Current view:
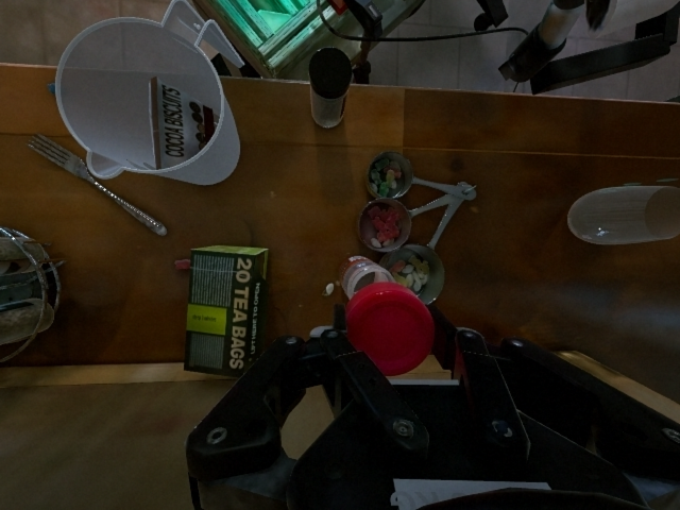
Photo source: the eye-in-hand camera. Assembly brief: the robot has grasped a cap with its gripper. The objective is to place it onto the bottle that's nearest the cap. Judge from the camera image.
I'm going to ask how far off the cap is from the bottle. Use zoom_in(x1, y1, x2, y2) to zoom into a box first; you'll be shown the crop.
zoom_in(300, 220, 470, 390)
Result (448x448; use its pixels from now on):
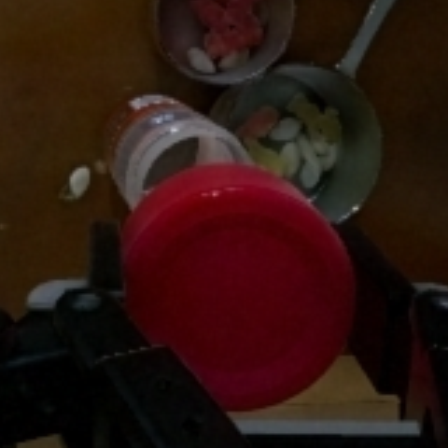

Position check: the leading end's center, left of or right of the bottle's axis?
left

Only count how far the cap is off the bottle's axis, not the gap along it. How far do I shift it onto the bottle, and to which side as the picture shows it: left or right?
13.8 mm to the right

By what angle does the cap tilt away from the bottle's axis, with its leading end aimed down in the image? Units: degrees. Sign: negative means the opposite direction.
-3

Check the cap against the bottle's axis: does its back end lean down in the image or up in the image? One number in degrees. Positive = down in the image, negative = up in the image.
3

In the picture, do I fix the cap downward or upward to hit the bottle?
Fix it downward in the picture.

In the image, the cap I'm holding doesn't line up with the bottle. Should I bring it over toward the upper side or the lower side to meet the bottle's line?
lower
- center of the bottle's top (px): (191, 185)
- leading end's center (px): (222, 267)
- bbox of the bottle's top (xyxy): [130, 124, 252, 245]
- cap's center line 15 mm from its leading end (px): (234, 295)
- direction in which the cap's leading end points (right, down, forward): [0.00, -0.14, 0.99]

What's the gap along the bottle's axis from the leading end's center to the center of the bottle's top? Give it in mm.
Can't tell exactly from this far: about 76 to 104 mm. A closer look would settle it.
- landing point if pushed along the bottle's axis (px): (157, 180)
